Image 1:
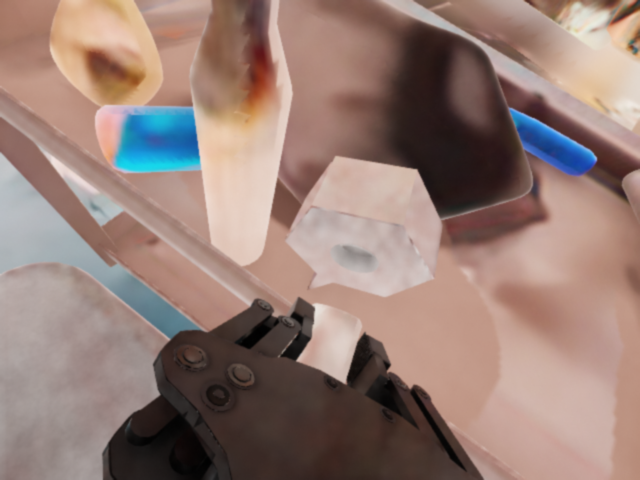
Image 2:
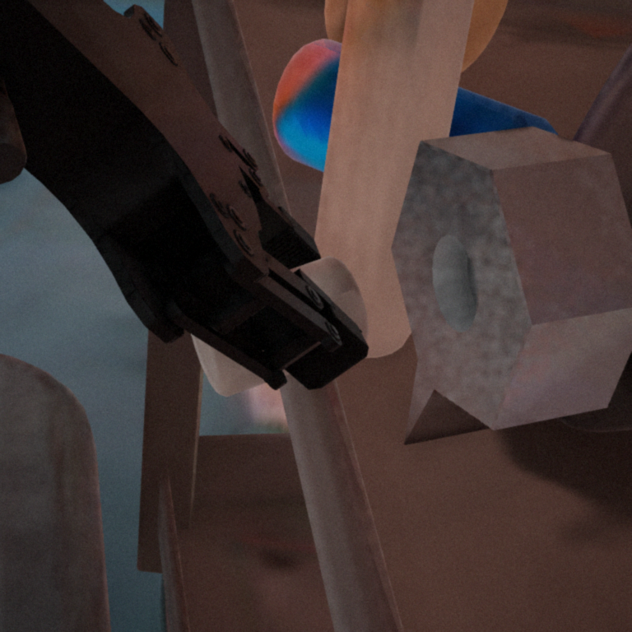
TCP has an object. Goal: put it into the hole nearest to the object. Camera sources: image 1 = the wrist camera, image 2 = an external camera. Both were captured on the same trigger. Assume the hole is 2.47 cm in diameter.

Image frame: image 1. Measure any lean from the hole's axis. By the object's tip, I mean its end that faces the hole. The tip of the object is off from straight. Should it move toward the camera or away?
away
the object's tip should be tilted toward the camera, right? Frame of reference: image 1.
no
